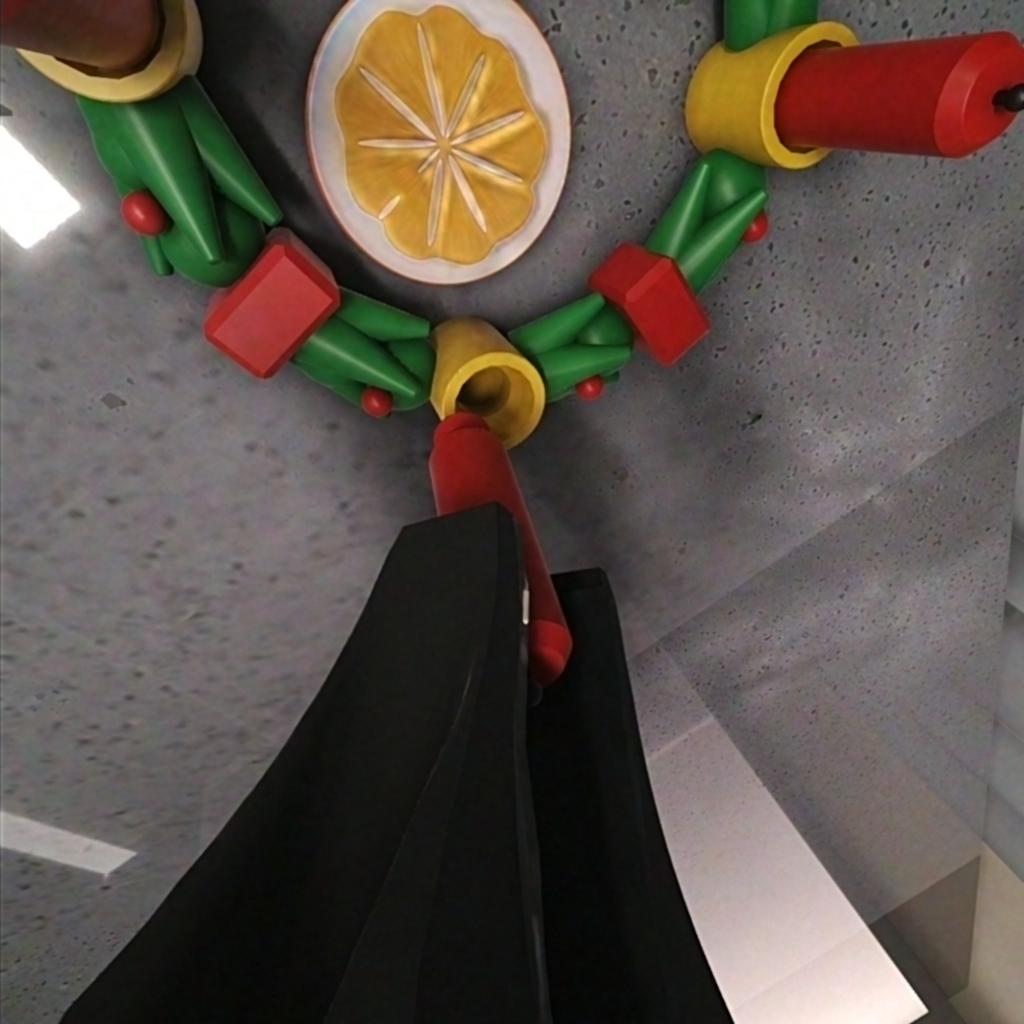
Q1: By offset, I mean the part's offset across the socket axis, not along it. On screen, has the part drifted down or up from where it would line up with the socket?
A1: Down
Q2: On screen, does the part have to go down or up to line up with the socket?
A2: Up
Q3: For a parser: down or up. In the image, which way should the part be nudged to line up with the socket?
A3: up
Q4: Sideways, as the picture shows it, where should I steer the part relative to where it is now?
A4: Further right
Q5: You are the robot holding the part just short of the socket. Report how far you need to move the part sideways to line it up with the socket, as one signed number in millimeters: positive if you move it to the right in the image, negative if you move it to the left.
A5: +9.0 mm
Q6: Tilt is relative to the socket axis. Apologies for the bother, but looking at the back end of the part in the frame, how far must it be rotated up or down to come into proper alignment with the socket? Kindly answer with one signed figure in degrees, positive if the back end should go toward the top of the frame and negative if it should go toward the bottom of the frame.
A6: +7°
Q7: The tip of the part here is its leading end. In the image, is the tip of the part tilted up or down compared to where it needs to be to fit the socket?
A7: up
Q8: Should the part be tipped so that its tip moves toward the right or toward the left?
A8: Its tip should move toward the left.
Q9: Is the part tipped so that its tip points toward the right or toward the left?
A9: Its tip points toward the right.
